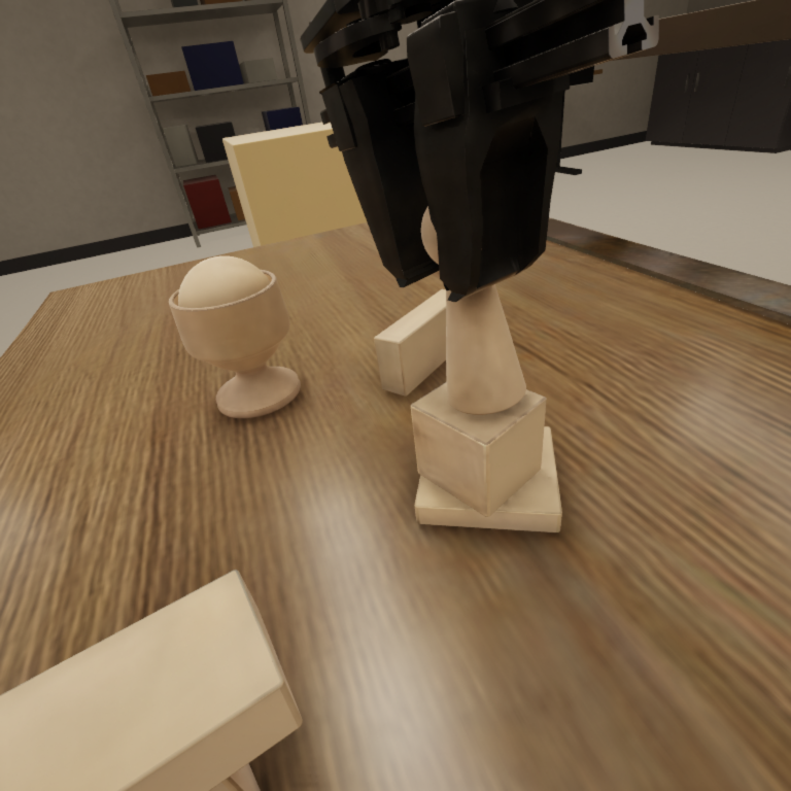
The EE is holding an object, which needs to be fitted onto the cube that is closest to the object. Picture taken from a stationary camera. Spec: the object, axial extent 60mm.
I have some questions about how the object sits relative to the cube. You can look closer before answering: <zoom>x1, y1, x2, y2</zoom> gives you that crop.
<zoom>400, 220, 700, 520</zoom>
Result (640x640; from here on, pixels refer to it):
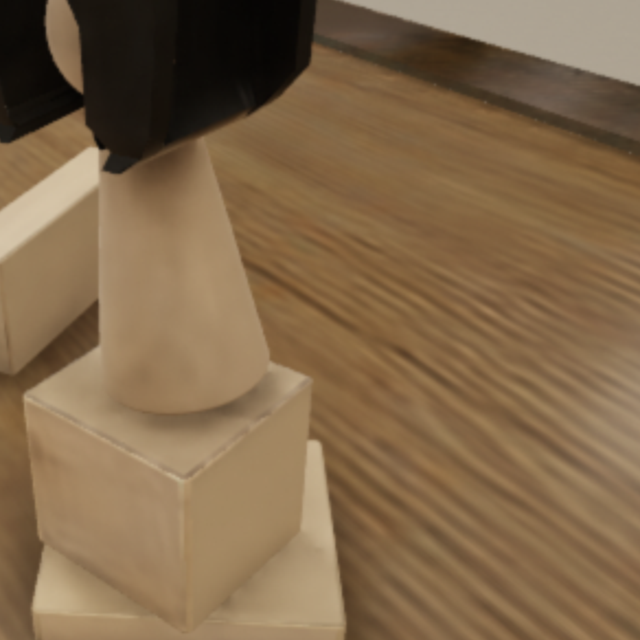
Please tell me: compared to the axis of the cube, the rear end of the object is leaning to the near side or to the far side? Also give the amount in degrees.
Far side, 1°
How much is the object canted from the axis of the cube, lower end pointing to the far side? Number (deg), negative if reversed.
-1
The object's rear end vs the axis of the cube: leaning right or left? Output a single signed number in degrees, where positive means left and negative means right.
+6
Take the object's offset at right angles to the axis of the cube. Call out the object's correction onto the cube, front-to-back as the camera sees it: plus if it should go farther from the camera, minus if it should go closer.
-2.2 mm
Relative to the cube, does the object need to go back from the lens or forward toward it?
Forward toward the lens, 2.2 mm.
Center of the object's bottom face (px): (183, 366)
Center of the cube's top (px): (164, 385)
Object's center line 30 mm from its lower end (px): (154, 175)
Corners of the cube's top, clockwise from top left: (18, 393), (148, 310), (316, 377), (185, 481)
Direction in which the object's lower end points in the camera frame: [0.23, 0.82, 0.52]
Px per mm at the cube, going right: 7.0
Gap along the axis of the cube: 1.7 mm
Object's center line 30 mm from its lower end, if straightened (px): (180, 174)
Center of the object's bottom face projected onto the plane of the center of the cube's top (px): (183, 376)
